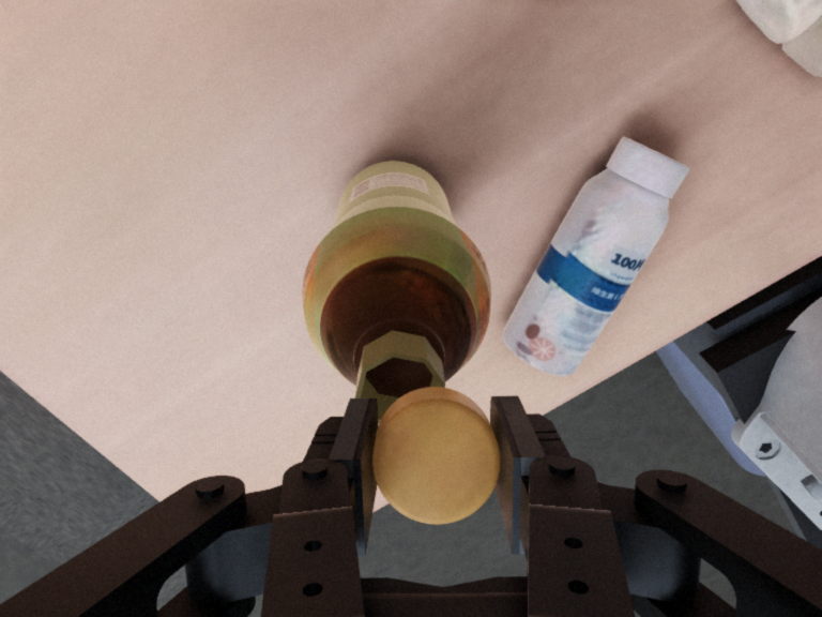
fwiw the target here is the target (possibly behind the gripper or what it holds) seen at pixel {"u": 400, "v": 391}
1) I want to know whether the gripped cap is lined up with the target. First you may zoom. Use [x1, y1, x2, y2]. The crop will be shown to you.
[290, 310, 580, 600]
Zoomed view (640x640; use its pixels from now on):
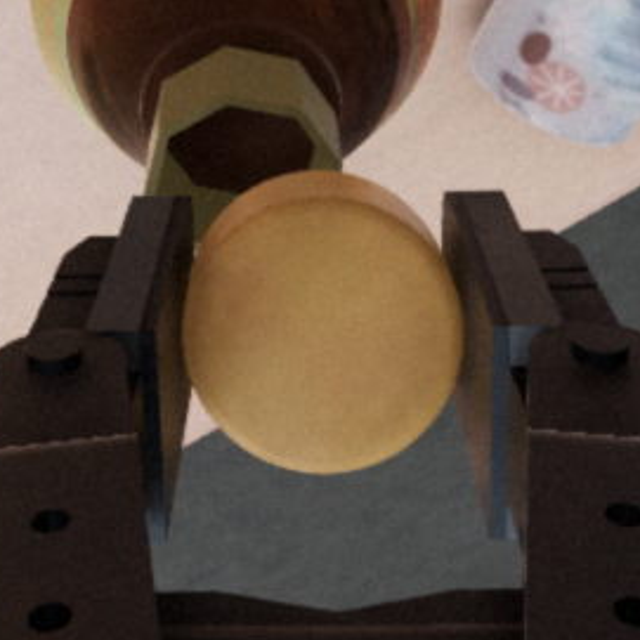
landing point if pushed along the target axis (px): [310, 218]
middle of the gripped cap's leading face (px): [318, 296]
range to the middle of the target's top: 16.8 cm
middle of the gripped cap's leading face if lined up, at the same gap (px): [245, 257]
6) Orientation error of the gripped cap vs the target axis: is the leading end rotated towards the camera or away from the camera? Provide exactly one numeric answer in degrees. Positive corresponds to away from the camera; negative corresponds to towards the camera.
+23
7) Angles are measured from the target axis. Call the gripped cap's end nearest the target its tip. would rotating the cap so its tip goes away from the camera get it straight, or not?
no
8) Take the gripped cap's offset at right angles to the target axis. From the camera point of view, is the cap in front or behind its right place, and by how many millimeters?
Behind, 6 mm
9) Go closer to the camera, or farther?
Closer.
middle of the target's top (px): [243, 181]
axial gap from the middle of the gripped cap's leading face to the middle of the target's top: 1.6 cm
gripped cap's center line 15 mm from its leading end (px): [321, 336]
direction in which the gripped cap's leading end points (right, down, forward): [0.02, -0.06, 1.00]
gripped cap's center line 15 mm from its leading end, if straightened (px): [327, 385]
